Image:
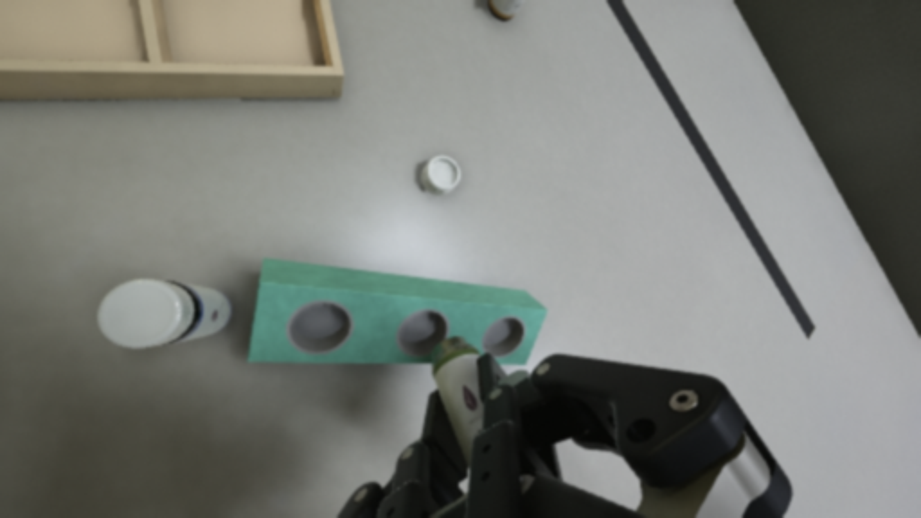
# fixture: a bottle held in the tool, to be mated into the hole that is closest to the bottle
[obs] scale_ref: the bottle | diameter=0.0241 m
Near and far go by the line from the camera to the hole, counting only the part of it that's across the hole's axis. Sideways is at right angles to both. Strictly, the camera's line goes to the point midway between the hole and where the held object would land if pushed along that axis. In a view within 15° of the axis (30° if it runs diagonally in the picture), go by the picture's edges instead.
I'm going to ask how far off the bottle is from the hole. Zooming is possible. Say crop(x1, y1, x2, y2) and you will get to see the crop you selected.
crop(350, 260, 530, 440)
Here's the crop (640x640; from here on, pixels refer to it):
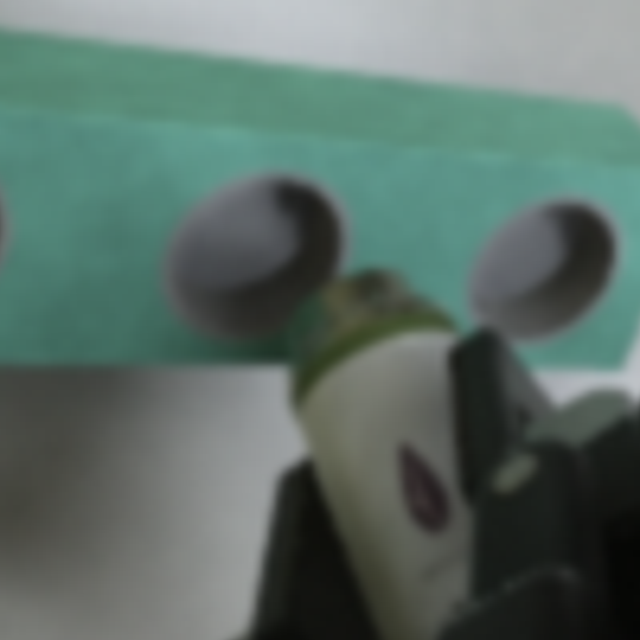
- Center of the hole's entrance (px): (259, 257)
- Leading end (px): (351, 312)
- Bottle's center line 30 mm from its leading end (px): (440, 513)
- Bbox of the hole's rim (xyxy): [172, 180, 342, 332]
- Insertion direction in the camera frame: [-0.38, -0.38, 0.84]
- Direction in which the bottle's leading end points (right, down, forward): [-0.38, -0.65, 0.66]
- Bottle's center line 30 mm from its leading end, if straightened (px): (441, 463)
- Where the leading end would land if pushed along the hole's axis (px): (321, 262)
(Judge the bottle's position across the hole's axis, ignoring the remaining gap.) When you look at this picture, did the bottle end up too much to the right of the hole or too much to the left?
right
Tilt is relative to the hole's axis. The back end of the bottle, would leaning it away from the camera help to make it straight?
No
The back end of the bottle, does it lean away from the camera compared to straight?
Yes
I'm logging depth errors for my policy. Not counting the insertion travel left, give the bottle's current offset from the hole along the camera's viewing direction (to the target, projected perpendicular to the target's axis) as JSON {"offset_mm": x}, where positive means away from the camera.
{"offset_mm": 6.5}
